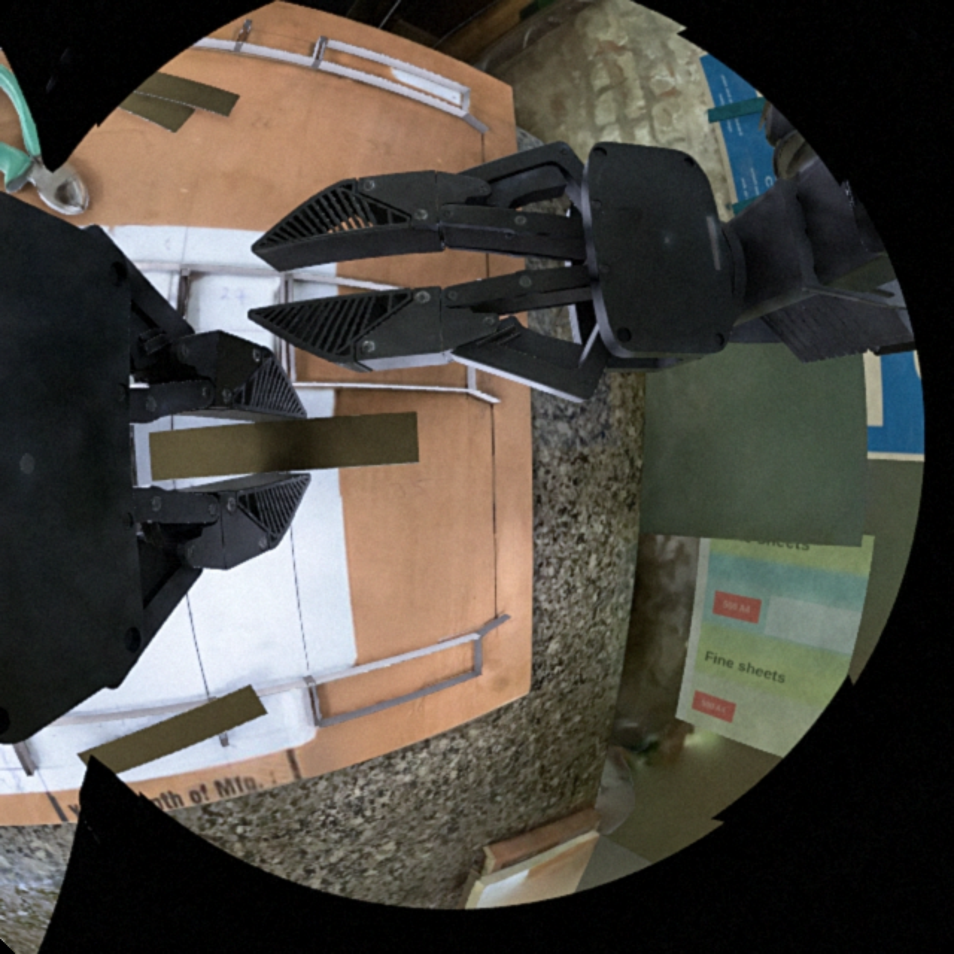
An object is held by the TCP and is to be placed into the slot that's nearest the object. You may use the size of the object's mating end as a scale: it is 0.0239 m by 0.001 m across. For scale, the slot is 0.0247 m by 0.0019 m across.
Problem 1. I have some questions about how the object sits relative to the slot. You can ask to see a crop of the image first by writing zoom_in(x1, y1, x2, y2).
zoom_in(90, 380, 320, 610)
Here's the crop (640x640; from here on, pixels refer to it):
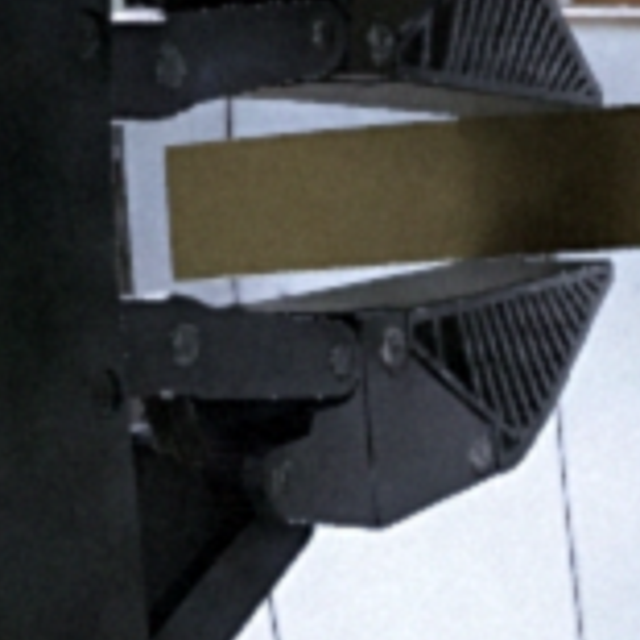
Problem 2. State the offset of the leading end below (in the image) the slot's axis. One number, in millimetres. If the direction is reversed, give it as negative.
-2.0
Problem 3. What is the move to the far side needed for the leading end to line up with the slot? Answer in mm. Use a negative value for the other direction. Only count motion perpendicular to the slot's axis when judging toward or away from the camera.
-6.0
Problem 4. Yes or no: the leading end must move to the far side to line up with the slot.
no
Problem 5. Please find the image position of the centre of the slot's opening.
[121, 231]
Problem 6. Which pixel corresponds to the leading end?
[168, 215]
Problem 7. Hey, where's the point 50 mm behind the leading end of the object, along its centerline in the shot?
[422, 192]
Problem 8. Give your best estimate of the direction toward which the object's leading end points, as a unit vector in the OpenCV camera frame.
[-0.98, 0.07, -0.21]
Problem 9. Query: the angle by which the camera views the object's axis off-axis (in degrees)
61 degrees
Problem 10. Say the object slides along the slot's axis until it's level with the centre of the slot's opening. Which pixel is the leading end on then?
[135, 218]
